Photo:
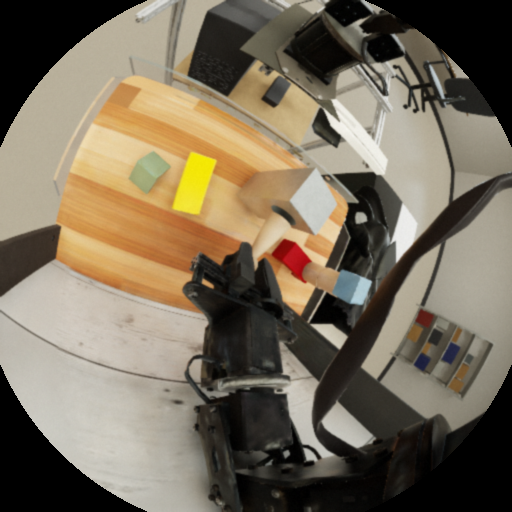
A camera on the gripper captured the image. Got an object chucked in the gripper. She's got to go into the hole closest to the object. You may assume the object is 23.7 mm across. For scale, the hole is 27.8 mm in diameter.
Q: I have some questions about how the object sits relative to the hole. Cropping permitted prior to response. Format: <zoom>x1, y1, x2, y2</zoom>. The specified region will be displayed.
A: <zoom>220, 170, 320, 270</zoom>
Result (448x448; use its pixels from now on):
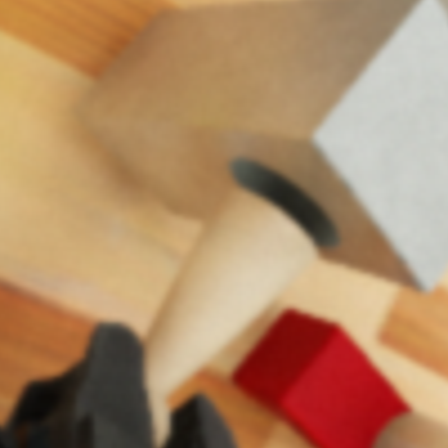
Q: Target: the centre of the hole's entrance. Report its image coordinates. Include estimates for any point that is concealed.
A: (284, 204)
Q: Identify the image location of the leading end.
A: (270, 223)
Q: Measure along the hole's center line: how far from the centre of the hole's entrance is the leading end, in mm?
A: 4.3 mm
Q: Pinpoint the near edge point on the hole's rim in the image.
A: (298, 186)
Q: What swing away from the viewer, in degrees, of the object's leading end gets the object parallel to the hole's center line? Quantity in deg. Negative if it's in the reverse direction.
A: 1
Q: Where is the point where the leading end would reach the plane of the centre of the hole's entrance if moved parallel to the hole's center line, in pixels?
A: (282, 207)
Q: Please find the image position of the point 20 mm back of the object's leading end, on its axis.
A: (212, 299)
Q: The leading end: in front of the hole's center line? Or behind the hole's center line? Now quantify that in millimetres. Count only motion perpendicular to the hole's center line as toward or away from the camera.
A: Hard to tell from this view: somewhere between 2.0 mm in front and 11.0 mm behind. A closer look or another angle would help.
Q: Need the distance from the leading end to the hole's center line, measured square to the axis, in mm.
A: 2.4 mm
